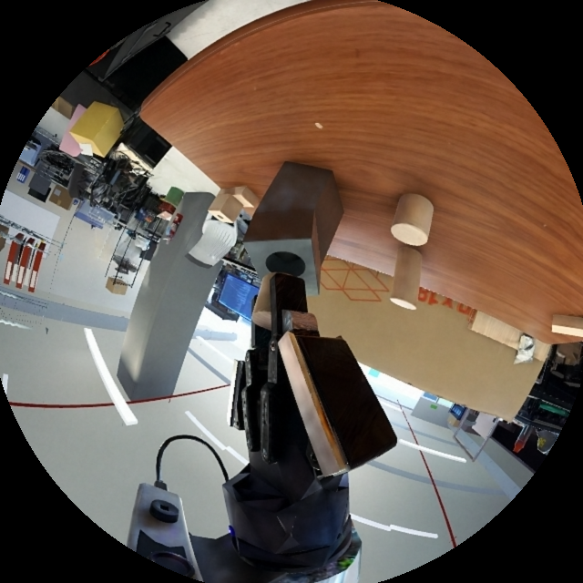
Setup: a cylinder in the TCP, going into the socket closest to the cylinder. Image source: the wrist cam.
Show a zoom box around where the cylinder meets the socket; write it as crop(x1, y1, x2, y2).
crop(220, 220, 320, 320)
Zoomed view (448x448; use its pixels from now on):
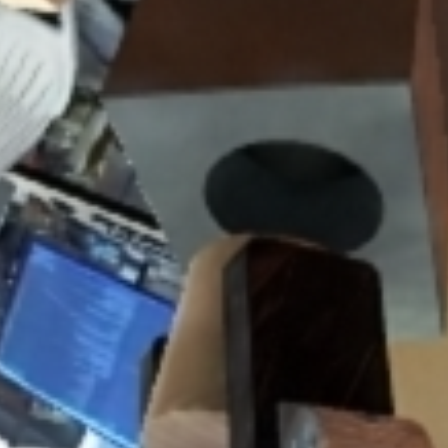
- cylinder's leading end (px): (277, 290)
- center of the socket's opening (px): (293, 204)
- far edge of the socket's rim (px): (283, 257)
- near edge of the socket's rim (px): (304, 142)
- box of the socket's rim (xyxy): [203, 140, 384, 260]
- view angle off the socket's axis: 50.9°
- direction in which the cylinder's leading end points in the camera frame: [0.17, -0.82, 0.55]
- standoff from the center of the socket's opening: 13.5 mm
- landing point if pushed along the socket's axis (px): (290, 223)

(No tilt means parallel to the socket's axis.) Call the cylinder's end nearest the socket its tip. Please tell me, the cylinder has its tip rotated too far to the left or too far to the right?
Too far to the right.

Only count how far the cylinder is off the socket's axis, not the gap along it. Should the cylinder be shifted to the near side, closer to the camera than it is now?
Yes

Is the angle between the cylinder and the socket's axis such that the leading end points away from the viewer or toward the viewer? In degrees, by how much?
1.0° away
